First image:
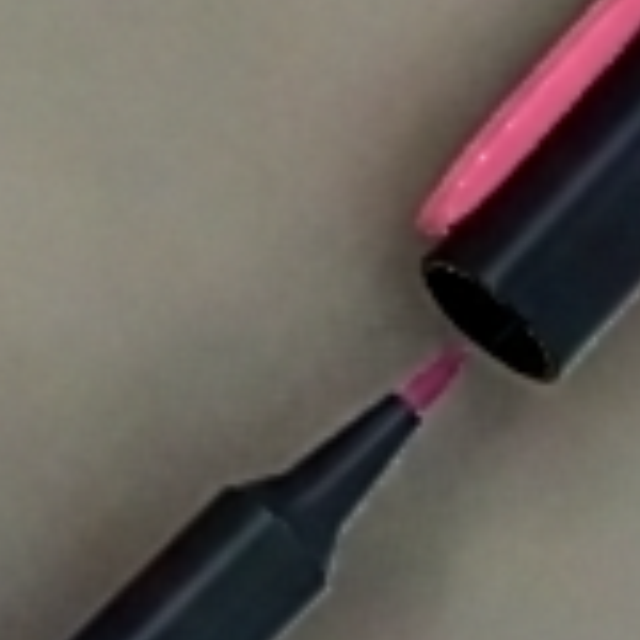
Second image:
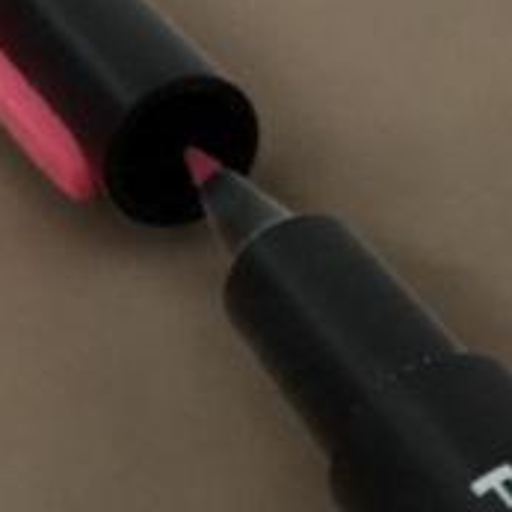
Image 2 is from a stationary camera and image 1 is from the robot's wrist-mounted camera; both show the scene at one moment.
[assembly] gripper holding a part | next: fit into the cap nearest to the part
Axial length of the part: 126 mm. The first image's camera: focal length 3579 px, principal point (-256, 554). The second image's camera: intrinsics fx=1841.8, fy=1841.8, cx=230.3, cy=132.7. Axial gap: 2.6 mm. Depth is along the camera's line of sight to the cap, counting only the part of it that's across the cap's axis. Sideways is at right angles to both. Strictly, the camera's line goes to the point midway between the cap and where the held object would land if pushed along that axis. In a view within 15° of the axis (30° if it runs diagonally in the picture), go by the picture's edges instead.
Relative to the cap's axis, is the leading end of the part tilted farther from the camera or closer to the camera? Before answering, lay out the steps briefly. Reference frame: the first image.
If it were straight, the part would be seen about 74° from end-on
It's seen about 71° from end-on
Its back end leans 74 - 71 = 3° closer to the camera, so its leading end points farther from the camera
=> Farther
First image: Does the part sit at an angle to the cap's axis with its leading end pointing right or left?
Right
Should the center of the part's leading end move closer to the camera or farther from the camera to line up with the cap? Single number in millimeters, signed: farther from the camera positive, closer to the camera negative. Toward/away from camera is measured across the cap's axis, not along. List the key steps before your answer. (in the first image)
The first image: leading end at (465, 348), cap at (487, 321)
The second image: leading end at (189, 150), cap at (183, 154)
Let g be the gap along the axis, d the offset away from the first image's camera, and s the offset to the right in the first image
s ≈ 0.1 mm
In the first image it looks 1.9 mm out along the axis: 0.96 g + 0.28 d = 1.9
In the second image it looks 0.1 mm out along the axis: 0.61 g + 0.79 d + 0.1 s = 0.1
Solving: g = 2.5 mm, d = -1.8 mm
=> +1.8
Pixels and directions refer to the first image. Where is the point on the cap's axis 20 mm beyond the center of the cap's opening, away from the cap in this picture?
(252, 572)
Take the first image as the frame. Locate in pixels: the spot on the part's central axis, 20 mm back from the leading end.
(221, 591)
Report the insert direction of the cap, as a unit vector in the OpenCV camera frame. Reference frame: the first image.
[0.69, -0.72, 0.10]
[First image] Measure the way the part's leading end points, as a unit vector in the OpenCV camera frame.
[0.71, -0.69, 0.14]
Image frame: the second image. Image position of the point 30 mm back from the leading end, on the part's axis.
(420, 435)
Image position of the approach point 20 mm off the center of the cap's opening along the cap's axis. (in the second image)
(336, 327)
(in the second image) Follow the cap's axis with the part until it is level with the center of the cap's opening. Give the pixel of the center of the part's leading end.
(172, 131)
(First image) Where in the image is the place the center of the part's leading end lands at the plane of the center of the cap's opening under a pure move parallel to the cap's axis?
(495, 315)
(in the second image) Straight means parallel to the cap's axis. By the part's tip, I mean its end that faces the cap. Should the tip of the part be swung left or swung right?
It should be swung left.
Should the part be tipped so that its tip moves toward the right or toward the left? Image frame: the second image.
Its tip should move toward the left.
